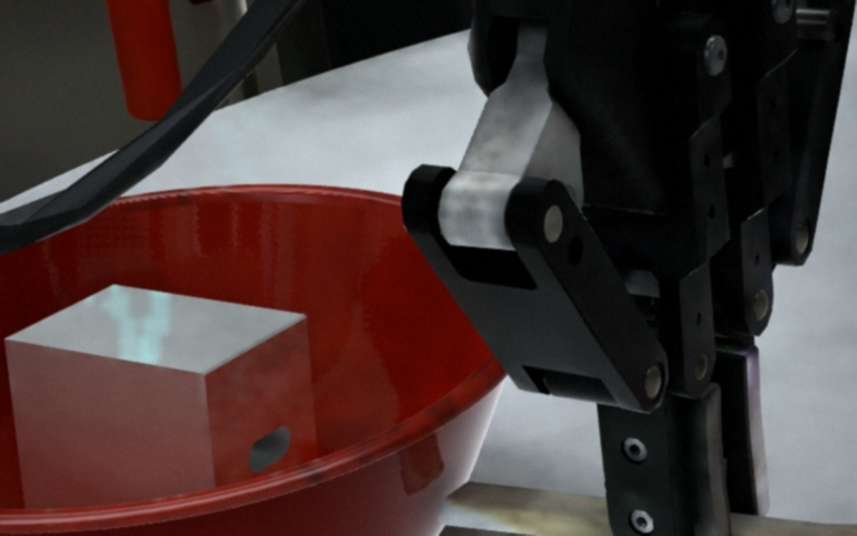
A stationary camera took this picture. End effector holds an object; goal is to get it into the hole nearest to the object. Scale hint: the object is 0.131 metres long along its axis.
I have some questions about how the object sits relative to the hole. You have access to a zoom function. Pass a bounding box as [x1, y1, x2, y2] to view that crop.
[150, 46, 640, 536]
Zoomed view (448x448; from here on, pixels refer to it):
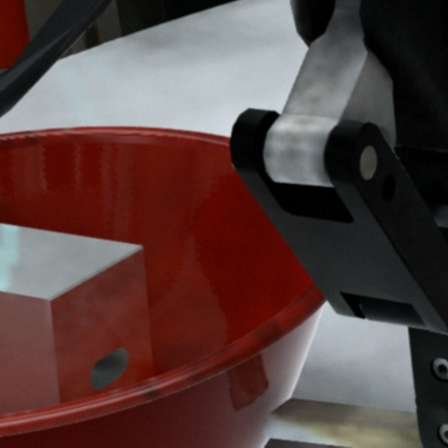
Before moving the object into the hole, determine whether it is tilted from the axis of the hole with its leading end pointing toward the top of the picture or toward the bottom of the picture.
Down
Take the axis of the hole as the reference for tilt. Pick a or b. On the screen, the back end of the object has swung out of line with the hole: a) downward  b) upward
b
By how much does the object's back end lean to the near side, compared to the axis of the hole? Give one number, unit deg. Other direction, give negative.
2
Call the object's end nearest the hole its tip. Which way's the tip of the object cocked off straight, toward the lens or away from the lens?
Away
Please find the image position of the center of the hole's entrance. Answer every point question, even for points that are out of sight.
(109, 368)
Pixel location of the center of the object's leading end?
(276, 417)
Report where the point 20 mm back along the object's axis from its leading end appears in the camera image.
(357, 426)
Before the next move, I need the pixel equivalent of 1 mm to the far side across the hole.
2.5
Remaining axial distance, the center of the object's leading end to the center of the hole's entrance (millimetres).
44.5 mm
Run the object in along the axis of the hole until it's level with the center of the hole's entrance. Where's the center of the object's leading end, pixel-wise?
(106, 384)
